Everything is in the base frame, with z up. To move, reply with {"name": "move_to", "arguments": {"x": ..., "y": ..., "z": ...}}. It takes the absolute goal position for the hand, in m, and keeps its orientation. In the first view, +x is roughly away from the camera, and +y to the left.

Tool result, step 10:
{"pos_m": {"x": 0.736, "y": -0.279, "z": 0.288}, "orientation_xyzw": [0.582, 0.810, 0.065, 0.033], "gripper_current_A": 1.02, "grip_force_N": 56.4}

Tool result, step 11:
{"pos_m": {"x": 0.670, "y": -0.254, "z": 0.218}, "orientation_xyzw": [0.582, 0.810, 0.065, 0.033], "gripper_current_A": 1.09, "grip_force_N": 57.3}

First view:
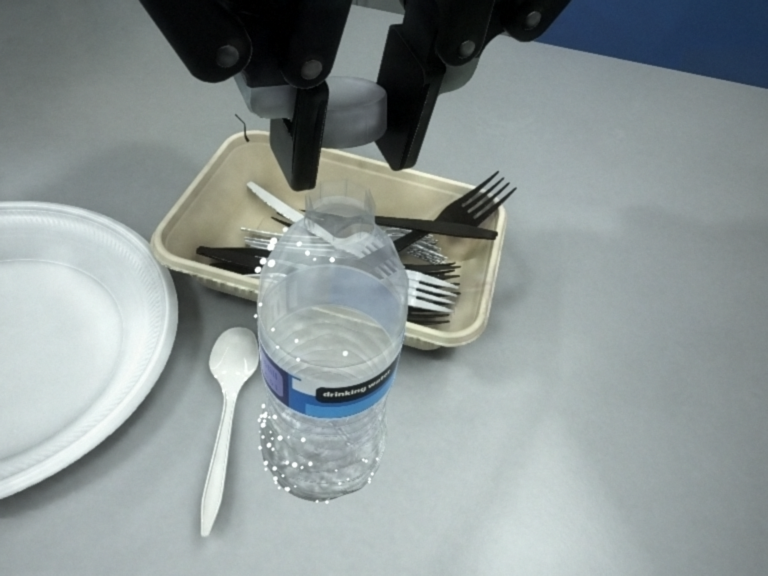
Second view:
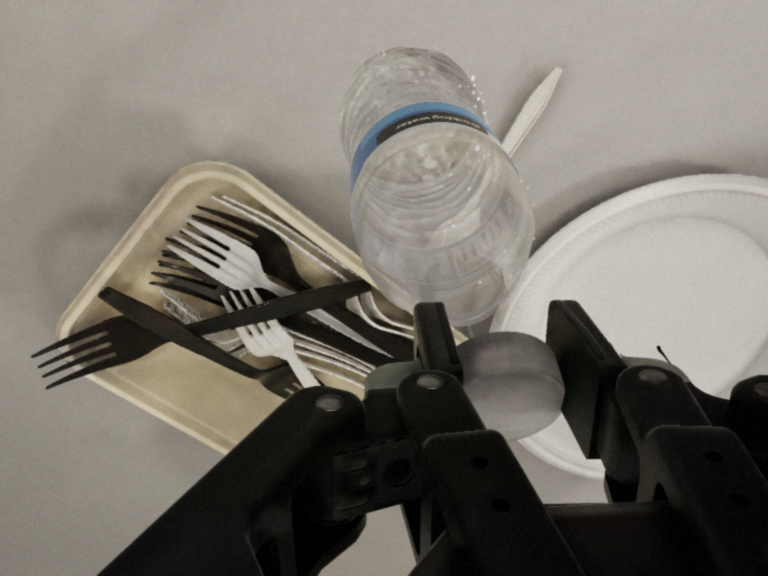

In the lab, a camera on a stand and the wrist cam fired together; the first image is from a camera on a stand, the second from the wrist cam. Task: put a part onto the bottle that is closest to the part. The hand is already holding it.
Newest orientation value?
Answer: [0.582, 0.810, 0.065, 0.033]
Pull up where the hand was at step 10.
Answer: {"x": 0.736, "y": -0.279, "z": 0.288}
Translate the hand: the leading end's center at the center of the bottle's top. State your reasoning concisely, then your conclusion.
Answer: Now at {"x": 0.670, "y": -0.254, "z": 0.218}
Move by {"x": 0.000, "y": -0.003, "z": -0.028}
x: 0.670 + 0.000 = 0.670
y: -0.254 - 0.003 = -0.257
z: 0.218 - 0.028 = 0.190
Answer: {"name": "move_to", "arguments": {"x": 0.670, "y": -0.257, "z": 0.190}}
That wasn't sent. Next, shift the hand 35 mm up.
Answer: {"name": "move_to", "arguments": {"x": 0.670, "y": -0.254, "z": 0.253}}
